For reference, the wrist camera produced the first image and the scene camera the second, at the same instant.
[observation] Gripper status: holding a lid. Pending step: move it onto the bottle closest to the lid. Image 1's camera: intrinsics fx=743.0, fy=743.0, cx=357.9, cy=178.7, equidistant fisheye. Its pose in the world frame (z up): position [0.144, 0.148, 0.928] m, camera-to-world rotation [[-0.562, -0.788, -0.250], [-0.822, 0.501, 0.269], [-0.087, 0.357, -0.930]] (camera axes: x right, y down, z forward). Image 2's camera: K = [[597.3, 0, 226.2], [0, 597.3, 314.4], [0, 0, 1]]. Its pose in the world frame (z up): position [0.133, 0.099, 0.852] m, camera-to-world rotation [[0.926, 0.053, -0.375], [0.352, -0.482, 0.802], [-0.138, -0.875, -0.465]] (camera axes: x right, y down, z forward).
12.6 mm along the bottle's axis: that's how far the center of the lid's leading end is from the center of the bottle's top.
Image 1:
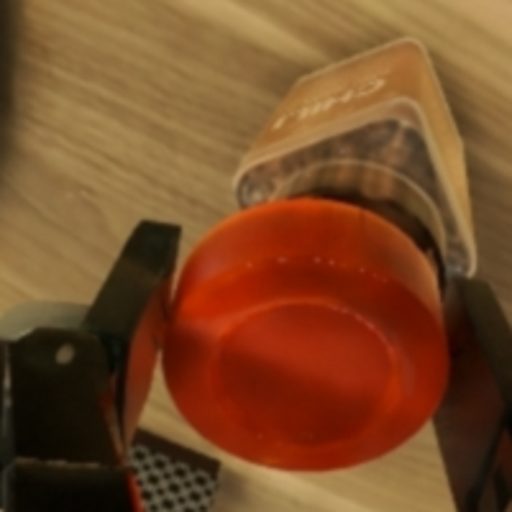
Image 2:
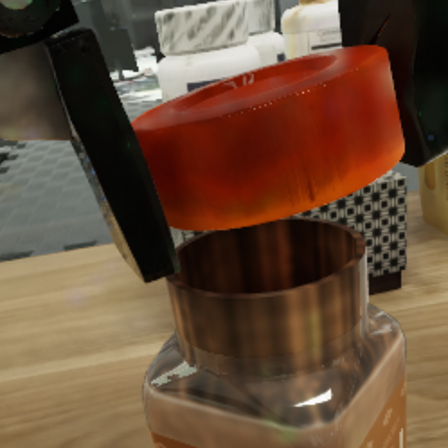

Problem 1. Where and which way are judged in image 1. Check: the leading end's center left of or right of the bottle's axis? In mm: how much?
Left, 4.6 mm
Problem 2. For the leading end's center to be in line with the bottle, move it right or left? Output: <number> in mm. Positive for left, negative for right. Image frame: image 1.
-4.6
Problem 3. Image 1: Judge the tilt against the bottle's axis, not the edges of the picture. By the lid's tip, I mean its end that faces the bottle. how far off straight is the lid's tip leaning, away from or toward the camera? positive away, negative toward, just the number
-3°
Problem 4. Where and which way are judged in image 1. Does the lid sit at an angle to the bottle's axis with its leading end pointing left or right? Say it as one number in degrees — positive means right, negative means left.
-8
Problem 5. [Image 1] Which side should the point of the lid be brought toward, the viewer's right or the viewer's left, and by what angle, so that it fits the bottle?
The viewer's right, 8°
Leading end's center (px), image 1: [307, 315]
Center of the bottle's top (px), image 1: [343, 281]
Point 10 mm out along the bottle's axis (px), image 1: [336, 309]
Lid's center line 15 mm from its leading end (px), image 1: [304, 374]
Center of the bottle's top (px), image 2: [262, 251]
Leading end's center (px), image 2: [275, 177]
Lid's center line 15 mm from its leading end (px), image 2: [253, 91]
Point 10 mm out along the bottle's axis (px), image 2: [256, 198]
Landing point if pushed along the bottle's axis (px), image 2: [282, 243]
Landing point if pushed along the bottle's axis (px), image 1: [317, 279]
